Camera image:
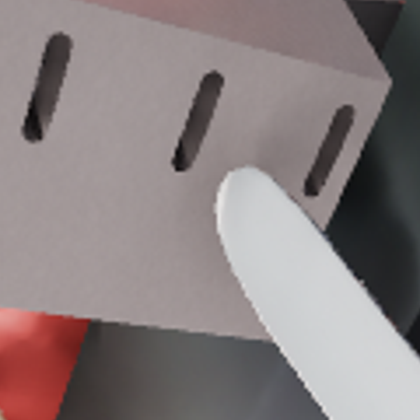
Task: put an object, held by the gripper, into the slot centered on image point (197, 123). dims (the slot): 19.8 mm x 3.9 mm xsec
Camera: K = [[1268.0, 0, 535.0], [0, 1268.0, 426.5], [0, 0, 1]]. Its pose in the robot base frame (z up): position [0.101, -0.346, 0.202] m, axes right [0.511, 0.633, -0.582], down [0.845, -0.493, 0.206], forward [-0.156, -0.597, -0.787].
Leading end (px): [226, 187]
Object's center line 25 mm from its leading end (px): [292, 277]
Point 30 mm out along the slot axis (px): [241, 231]
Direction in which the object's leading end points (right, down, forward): [-0.55, -0.67, 0.51]
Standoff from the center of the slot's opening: 7 mm
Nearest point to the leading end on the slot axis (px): [207, 146]
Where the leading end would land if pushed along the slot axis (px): [216, 164]
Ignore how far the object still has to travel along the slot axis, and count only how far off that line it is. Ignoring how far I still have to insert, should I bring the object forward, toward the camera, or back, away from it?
I should bring it forward.
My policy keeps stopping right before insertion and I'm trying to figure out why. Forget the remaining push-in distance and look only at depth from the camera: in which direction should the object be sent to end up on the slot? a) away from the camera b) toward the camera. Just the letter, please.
b
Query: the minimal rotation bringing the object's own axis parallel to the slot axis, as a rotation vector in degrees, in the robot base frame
[4, -10, -2]
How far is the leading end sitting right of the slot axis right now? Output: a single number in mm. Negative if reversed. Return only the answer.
0
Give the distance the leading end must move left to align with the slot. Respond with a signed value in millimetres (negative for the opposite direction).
0
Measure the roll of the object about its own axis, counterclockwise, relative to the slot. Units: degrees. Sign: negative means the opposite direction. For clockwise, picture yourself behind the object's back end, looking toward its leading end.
-0.9
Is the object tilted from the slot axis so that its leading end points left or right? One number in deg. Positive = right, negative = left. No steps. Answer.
-10.2
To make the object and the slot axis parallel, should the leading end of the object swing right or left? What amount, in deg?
10.2 degrees right
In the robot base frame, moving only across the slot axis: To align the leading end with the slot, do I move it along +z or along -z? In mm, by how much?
5 mm +z
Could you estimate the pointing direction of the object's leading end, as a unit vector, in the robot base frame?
[-0.92, -0.32, -0.22]
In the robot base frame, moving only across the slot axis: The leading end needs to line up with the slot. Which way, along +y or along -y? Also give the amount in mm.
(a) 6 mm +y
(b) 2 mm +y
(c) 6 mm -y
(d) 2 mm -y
a
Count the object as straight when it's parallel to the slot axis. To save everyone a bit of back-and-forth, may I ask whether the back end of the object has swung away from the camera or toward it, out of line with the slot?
Away
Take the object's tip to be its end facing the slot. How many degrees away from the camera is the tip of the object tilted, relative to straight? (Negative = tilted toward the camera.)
-4.8°
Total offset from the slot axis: 9 mm
